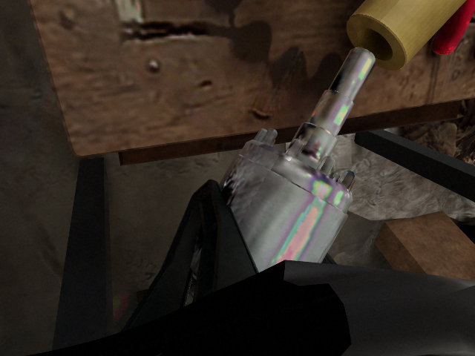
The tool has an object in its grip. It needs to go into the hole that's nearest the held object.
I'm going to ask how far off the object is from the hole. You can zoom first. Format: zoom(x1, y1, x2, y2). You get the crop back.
zoom(220, 0, 430, 210)
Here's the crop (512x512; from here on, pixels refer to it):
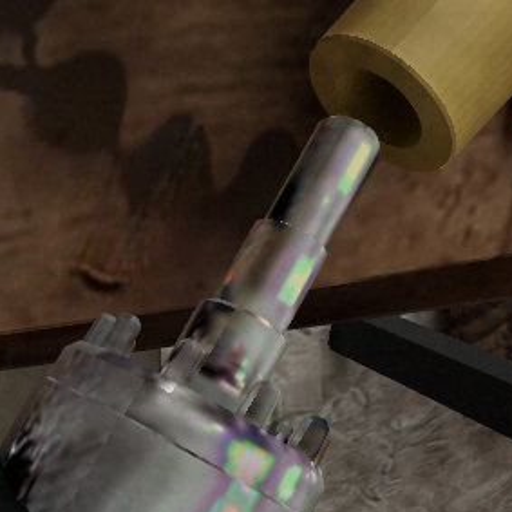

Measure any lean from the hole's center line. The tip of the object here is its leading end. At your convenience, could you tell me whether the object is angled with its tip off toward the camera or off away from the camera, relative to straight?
Away

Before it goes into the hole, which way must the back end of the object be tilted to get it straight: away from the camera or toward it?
The back end must be tilted 2° away from the camera.

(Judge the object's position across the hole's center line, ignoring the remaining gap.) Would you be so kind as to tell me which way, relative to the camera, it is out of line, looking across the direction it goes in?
Toward the camera

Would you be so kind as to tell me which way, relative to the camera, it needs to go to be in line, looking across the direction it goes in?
Away from the camera
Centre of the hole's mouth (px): (376, 108)
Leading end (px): (351, 132)
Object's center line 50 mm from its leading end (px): (209, 384)
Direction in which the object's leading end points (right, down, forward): [0.49, -0.87, -0.04]
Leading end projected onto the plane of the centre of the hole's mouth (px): (391, 88)
